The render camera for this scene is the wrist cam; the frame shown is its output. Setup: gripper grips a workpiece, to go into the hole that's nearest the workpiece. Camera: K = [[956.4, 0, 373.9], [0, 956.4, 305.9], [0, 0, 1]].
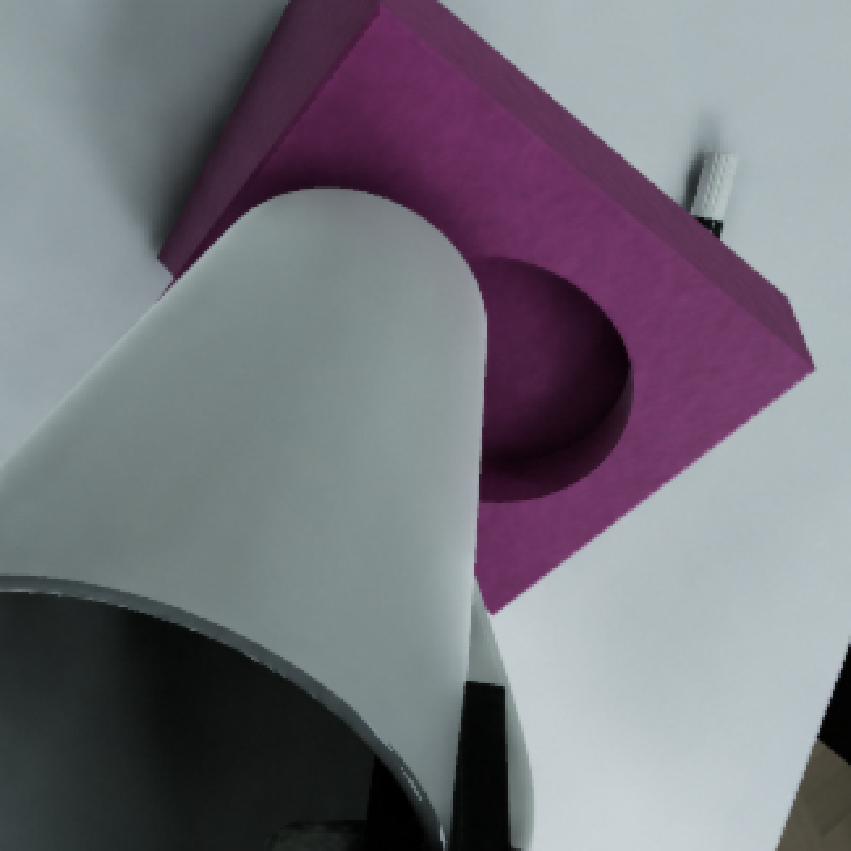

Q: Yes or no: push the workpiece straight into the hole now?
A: No. Swing the workpiece's rear end 2 degrees toward the camera, pivoting on its leading end. Shift the workpiece 38.6 mm right and 11.4 mm away from the camera. Then push it straight in.
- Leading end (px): (342, 320)
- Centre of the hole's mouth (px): (484, 386)
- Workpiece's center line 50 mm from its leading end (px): (286, 447)
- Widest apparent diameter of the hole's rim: 290 px
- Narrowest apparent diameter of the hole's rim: 243 px
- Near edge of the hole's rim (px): (532, 263)
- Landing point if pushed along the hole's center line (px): (352, 301)
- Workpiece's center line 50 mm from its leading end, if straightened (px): (284, 438)
